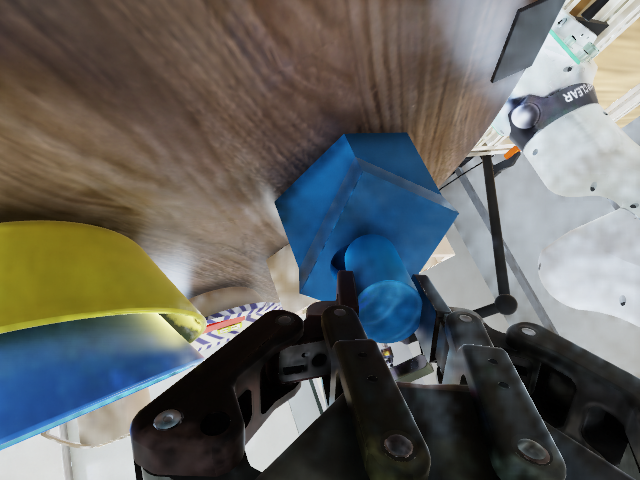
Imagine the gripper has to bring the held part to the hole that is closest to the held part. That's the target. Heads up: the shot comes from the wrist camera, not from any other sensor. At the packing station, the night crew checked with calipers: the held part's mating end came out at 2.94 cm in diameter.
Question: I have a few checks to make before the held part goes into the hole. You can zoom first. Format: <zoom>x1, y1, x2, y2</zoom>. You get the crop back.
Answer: <zoom>260, 170, 480, 390</zoom>
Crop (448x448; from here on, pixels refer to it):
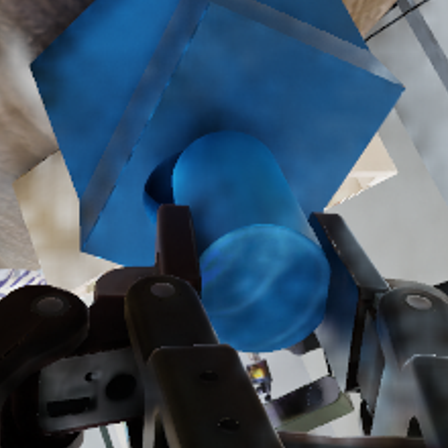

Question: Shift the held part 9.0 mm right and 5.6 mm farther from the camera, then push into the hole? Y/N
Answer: No. That move goes the wrong way. Swing the held part's back end 9° farther from the camera, pivoting on its leading end. Move the held part 9.0 mm left and 5.6 mm farther from the camera. Then slide it straight in.

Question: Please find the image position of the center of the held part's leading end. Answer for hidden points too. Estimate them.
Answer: (225, 180)

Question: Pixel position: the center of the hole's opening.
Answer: (196, 195)

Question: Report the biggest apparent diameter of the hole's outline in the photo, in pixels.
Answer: 108 px

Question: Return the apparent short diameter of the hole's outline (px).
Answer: 90 px

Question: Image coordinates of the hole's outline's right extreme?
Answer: (248, 180)

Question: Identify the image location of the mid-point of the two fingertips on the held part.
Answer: (244, 247)

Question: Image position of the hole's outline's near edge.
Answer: (182, 151)

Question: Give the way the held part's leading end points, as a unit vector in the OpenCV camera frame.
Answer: [0.01, -0.32, 0.95]

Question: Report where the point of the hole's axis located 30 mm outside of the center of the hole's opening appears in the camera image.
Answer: (213, 258)

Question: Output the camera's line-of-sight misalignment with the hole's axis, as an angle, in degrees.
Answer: 33°

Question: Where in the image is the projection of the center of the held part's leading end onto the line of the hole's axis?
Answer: (199, 205)

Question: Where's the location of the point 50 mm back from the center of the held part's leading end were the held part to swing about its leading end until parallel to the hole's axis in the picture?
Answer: (266, 297)

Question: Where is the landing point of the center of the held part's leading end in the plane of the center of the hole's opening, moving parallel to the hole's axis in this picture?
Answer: (222, 170)
